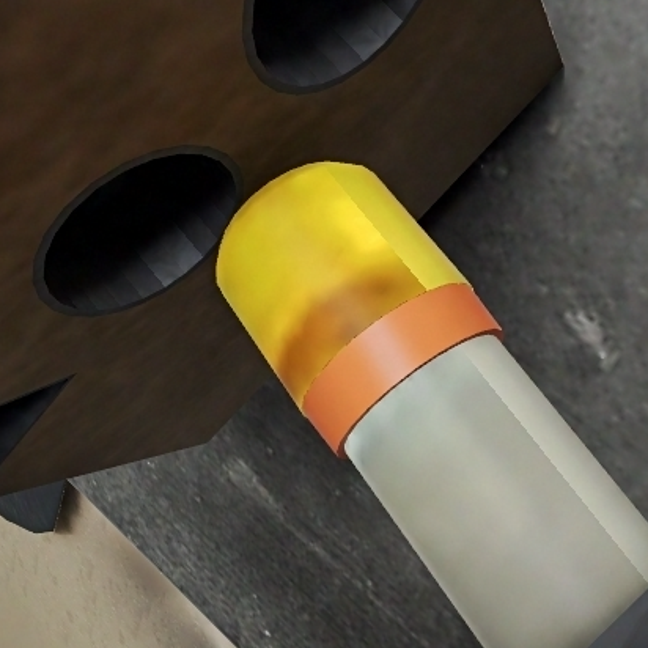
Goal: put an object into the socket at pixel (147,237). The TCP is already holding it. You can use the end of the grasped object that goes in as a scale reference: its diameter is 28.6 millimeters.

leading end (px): [291, 223]
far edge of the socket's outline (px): [187, 271]
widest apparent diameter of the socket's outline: 218 px
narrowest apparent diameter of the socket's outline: 120 px
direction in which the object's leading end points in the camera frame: [-0.59, -0.77, 0.25]
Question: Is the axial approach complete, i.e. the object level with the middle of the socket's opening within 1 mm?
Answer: no
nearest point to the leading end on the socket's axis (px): [185, 282]
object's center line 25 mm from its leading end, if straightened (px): [400, 347]
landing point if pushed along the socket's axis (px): [254, 182]
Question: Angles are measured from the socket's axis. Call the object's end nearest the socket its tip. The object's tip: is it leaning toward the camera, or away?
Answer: away
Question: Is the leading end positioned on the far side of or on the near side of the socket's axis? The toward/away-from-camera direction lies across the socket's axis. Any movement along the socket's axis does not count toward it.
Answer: far side
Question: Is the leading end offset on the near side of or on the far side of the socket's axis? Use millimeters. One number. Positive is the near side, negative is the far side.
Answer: -6.5
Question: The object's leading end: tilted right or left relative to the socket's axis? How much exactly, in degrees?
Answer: 4 deg right
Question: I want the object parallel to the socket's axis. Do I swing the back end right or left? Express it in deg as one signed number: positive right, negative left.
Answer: 4
